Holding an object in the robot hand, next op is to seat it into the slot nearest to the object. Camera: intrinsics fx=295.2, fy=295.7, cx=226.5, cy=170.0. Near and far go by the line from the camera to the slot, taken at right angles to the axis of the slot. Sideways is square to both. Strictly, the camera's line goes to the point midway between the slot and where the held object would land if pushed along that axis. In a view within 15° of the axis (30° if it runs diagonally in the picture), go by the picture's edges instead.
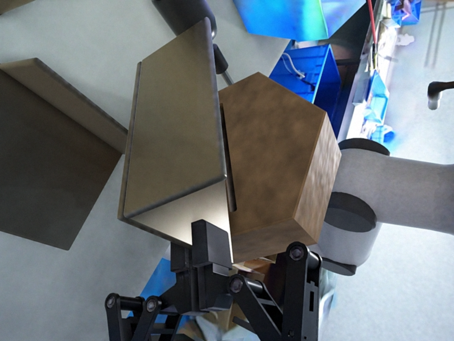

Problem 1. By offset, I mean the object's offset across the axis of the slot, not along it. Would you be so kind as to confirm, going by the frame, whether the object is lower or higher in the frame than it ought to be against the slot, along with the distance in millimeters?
Lower, 19.3 mm

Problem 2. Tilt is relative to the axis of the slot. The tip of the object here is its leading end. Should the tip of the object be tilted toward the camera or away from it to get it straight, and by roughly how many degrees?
Away from the camera, 4°

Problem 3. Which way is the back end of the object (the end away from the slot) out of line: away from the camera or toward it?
Away from the camera

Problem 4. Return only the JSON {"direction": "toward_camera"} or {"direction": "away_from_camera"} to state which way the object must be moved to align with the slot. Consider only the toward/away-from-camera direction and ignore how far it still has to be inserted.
{"direction": "away_from_camera"}

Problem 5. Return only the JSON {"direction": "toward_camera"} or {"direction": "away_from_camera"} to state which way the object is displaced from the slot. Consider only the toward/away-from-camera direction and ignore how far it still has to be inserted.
{"direction": "toward_camera"}
